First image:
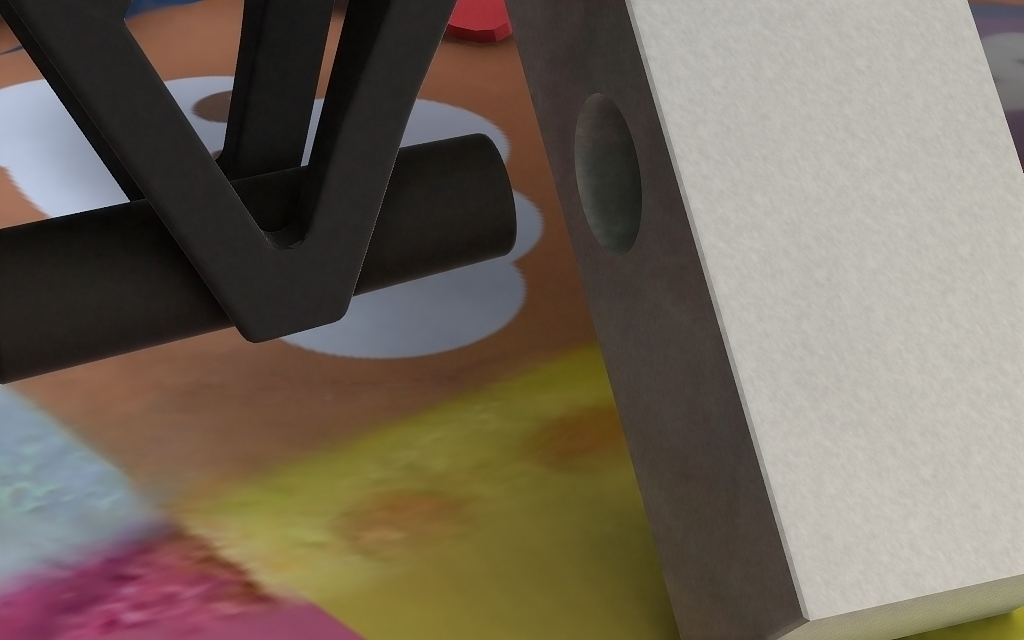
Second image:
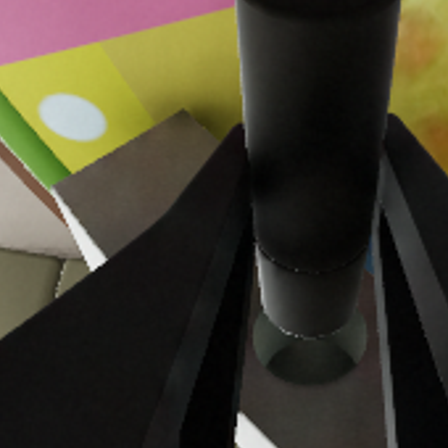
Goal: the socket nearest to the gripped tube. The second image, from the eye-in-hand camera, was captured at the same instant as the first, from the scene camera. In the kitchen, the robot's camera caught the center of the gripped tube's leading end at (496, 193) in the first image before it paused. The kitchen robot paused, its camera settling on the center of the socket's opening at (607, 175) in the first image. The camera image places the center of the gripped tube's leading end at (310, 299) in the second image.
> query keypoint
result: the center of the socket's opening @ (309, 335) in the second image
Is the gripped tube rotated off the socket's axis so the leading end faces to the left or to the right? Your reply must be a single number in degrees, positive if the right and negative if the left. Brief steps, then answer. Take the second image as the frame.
Leading end at (310, 299)
50 mm back along its center line: (315, 116)
If it were straight, that would be at (305, 140)
The difference has a component of 11.0 px to the right
At about 7.26 px/mm, that's 11.0 / 7.26 = 1.5 mm
Its back end leans asin(1.5 / 50) = 2° that way, so its leading end points to the left
Answer: -2
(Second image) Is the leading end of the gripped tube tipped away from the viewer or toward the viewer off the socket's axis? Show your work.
Leading end at (310, 299)
50 mm back along its center line: (315, 116)
If it were straight, that would be at (305, 140)
The difference has a component of 24.9 px away from the viewer
At about 5.46 px/mm, that's 24.9 / 5.46 = 4.6 mm
Its back end leans asin(4.6 / 50) = 5° that way, so its leading end points toward the viewer
Answer: Toward
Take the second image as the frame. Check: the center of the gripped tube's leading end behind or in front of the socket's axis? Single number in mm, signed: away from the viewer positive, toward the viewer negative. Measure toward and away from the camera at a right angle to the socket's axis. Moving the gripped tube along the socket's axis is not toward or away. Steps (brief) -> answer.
The second image: leading end at (310, 299), socket at (309, 335)
The first image: leading end at (496, 193), socket at (607, 175)
Let g be the gap along the axis, d the offset away from the second image's camera, and s the offset to the right in the second image
s ≈ 0.2 mm
In the second image it looks 7.0 mm out along the axis: 0.39 g + 0.92 d = 7.0
In the first image it looks 16.0 mm out along the axis: 0.92 g + 0.15 d + 0.36 s = 16.0
Solving: g = 17.3 mm, d = 0.3 mm
Answer: 0.3
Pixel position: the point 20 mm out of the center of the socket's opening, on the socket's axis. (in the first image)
(478, 194)
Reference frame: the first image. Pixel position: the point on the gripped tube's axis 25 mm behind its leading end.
(329, 231)
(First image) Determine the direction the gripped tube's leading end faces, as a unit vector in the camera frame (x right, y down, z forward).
[0.93, -0.23, 0.28]
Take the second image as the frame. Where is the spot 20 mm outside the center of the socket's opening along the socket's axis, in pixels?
(308, 295)
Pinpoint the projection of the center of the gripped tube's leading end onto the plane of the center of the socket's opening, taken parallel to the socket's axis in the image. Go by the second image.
(310, 333)
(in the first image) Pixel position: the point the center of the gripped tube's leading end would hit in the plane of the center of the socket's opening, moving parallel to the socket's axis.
(606, 176)
